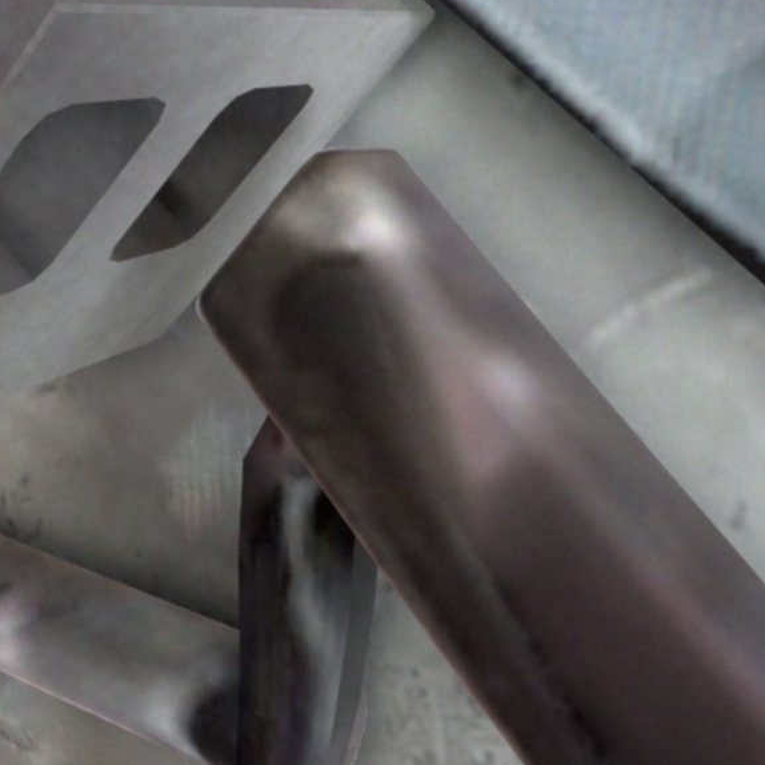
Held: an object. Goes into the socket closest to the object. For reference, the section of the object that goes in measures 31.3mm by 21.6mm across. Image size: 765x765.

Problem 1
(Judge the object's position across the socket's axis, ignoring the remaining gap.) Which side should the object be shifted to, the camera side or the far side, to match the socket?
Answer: The far side, 2 mm.
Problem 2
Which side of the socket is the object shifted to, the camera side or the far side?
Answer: The camera side, 2 mm.
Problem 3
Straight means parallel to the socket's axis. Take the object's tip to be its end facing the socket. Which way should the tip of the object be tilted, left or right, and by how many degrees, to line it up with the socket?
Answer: Left, 2.5 degrees
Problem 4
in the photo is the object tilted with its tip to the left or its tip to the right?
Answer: right
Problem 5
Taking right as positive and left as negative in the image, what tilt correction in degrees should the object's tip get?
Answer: -2.5°
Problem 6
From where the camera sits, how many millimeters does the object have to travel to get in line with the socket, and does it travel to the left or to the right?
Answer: 4 mm, to the left
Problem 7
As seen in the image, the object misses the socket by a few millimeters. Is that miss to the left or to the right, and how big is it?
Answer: To the right, 4 mm
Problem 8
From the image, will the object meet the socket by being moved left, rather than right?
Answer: Yes
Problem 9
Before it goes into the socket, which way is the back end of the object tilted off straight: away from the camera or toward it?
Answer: The back end is tilted 7.3° toward the camera.
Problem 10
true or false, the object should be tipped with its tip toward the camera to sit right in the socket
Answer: true
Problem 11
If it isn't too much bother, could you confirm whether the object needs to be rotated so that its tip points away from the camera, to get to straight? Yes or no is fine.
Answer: No
